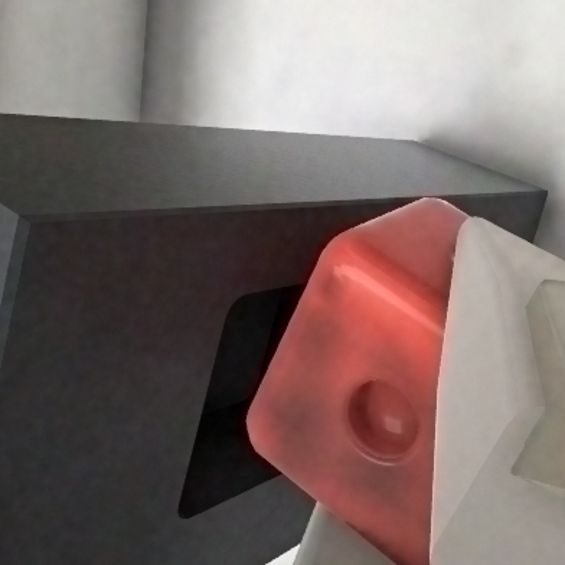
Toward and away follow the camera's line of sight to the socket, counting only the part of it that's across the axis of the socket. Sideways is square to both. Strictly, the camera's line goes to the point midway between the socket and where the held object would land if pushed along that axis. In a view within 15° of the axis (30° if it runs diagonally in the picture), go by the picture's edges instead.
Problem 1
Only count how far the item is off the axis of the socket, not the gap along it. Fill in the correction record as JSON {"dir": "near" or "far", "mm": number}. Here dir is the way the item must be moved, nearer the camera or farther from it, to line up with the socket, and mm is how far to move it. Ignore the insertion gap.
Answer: {"dir": "far", "mm": 10}

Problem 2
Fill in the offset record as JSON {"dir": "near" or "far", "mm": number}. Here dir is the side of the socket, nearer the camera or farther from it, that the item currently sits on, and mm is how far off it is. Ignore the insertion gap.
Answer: {"dir": "near", "mm": 10}

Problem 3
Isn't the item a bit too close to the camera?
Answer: Yes

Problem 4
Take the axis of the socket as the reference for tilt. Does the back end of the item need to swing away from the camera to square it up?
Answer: No

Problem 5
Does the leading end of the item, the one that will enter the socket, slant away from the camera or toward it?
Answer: toward

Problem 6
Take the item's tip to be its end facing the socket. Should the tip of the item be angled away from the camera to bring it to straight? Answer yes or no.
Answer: yes

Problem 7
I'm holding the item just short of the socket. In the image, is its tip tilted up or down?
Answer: Up

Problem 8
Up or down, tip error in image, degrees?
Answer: Up 5°

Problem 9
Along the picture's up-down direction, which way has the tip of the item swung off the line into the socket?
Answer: Upward

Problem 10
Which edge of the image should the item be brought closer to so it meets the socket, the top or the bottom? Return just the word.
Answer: bottom

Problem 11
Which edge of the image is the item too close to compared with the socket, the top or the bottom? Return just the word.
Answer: top

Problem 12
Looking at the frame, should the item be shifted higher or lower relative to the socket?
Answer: Lower
